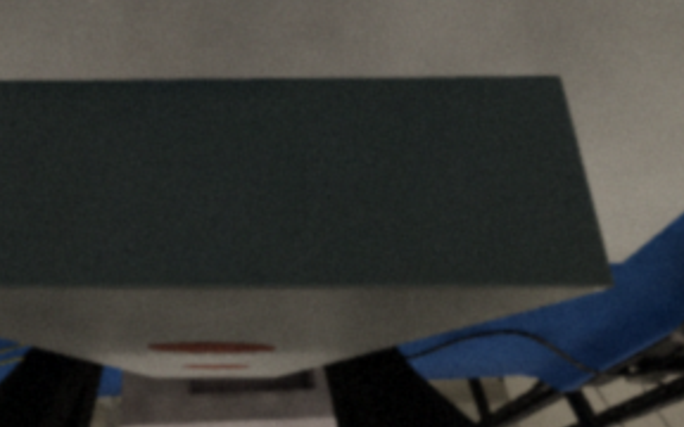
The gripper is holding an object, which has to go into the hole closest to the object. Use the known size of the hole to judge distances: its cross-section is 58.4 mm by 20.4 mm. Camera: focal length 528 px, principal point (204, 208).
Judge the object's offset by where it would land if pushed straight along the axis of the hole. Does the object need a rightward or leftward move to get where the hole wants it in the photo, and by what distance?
Rightward, 17 mm
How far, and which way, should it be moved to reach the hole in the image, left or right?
17 mm right
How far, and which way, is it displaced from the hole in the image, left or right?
17 mm left
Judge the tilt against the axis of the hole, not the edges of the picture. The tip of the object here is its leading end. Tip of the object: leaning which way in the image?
Left
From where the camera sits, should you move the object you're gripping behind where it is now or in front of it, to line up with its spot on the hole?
In front
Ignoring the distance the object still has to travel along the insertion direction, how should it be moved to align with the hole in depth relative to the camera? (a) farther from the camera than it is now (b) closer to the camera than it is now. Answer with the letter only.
b
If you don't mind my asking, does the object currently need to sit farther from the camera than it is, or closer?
closer
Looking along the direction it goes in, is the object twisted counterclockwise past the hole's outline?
No.
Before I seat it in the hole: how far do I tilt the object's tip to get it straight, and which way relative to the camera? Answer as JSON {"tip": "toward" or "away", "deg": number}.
{"tip": "toward", "deg": 15}
